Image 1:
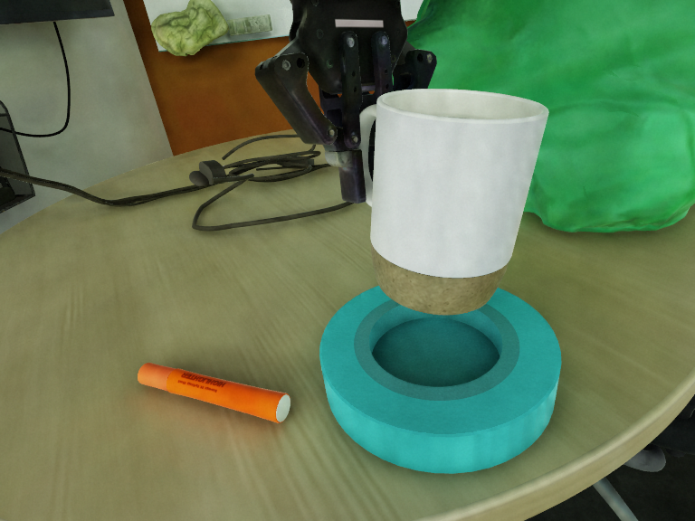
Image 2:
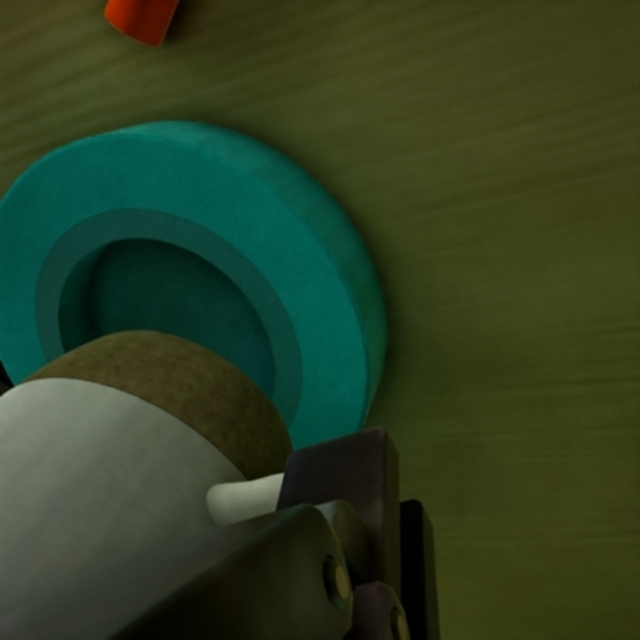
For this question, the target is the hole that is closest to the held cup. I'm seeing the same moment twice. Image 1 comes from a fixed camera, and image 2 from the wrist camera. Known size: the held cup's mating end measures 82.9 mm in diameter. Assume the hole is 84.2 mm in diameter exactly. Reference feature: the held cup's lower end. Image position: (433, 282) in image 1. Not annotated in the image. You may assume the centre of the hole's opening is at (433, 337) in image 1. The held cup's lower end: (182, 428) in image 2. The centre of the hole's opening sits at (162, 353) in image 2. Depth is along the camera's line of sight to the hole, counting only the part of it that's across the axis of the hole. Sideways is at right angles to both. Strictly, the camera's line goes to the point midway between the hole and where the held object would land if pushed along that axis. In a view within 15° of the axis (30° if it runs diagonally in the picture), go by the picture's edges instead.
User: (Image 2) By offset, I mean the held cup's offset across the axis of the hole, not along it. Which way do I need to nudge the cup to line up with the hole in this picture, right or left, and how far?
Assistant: Left, 21.8 mm

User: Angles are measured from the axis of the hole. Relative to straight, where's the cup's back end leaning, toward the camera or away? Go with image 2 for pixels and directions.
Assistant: It's leaning away from the camera.

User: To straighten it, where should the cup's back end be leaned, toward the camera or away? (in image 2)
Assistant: It should be leaned toward the camera.

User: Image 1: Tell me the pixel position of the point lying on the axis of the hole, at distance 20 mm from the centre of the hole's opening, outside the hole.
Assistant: (433, 312)

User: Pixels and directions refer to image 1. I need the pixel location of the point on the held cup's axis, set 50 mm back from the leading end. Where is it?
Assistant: (443, 212)

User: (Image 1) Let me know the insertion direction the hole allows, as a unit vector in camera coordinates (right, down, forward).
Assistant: [0.12, 0.86, 0.50]

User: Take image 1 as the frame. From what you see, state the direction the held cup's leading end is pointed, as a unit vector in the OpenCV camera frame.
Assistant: [-0.03, 0.86, 0.50]

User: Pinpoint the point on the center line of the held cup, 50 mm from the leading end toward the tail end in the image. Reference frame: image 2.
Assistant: (84, 566)

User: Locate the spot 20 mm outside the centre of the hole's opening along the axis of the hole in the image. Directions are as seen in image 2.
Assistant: (131, 381)

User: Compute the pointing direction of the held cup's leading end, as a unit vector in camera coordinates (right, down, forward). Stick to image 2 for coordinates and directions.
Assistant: [0.30, -0.53, 0.79]

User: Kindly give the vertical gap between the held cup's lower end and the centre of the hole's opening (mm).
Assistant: 27.6 mm

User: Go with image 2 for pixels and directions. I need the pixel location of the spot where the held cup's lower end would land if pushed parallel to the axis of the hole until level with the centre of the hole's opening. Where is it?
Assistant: (219, 382)

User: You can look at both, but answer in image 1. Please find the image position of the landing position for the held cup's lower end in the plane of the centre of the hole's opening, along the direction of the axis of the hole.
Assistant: (434, 315)
